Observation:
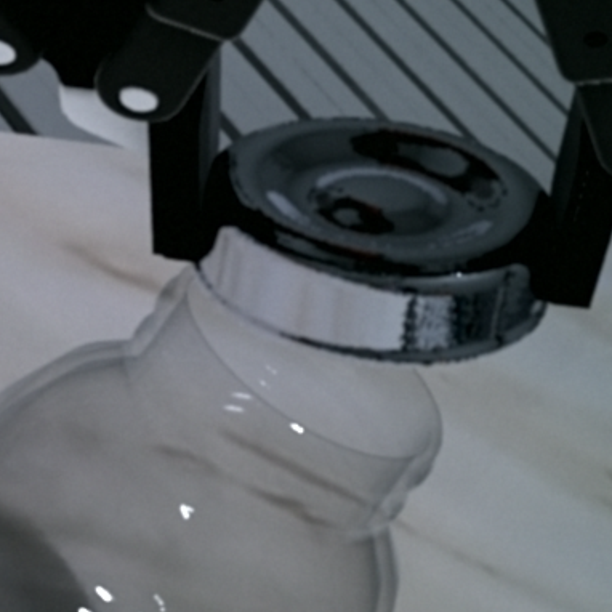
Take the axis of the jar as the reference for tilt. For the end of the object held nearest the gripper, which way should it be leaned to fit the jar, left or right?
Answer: right
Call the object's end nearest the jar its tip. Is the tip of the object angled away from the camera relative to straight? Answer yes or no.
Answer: yes
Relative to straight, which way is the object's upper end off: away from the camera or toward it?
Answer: Its upper end is off toward the camera.
